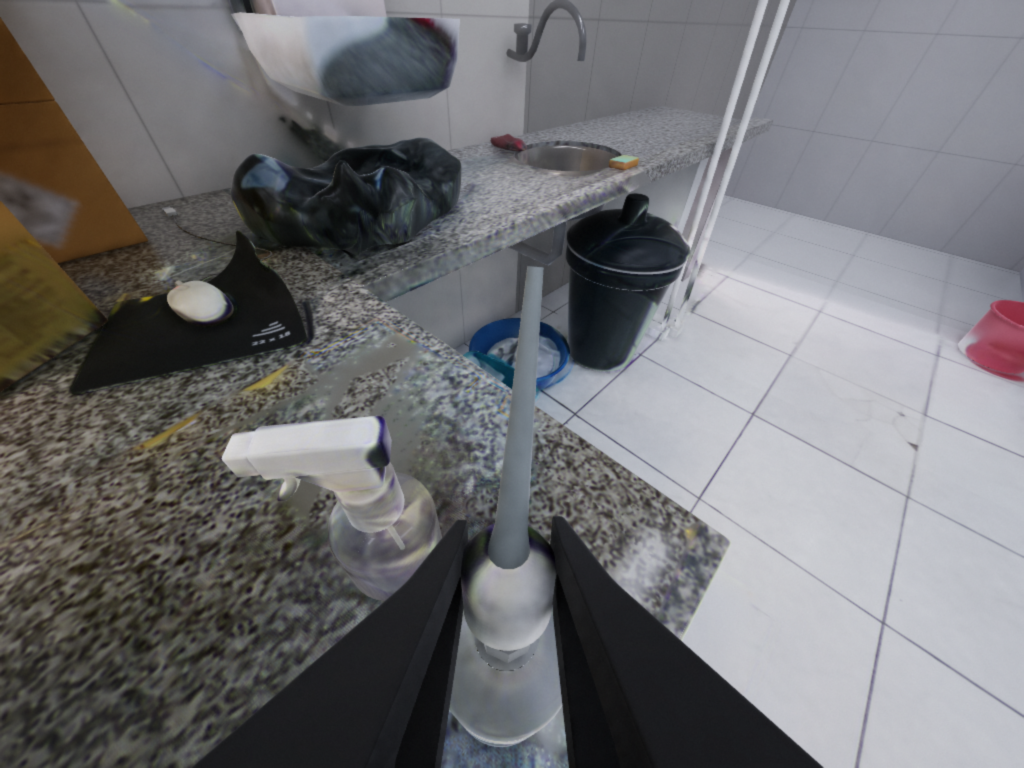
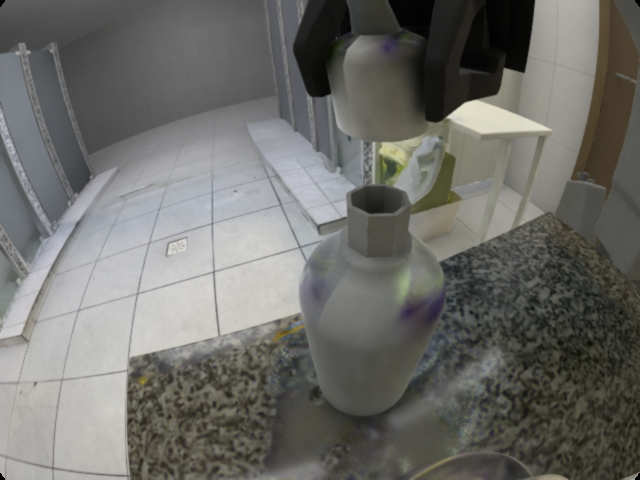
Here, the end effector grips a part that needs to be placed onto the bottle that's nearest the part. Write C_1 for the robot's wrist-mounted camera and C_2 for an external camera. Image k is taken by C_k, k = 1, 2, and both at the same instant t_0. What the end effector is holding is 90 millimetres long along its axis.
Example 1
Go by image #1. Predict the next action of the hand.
Swing the part's back end 14 deg down in the image, pivoting on its leading end. Move the part 1.6 mm up in the image. Then guide it straight on.
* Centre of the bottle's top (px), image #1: (508, 617)
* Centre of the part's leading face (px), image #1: (507, 601)
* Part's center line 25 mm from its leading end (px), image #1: (509, 545)
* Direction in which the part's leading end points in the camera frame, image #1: [-0.02, 0.86, 0.51]
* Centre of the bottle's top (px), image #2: (378, 198)
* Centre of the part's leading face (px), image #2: (384, 116)
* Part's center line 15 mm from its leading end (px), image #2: (380, 62)
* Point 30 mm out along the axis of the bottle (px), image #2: (379, 96)
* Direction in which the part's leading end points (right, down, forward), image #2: [0.18, 0.60, 0.78]
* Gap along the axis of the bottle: 24.2 mm
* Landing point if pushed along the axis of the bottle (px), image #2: (382, 196)
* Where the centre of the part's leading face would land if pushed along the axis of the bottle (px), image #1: (505, 623)
